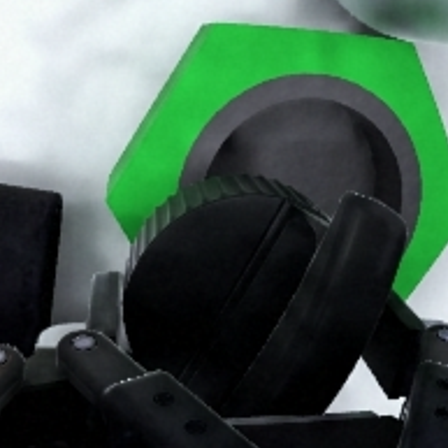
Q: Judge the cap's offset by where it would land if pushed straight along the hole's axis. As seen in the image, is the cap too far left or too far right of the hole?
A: Too far left
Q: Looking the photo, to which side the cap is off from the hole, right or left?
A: Left
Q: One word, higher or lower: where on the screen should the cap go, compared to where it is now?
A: higher
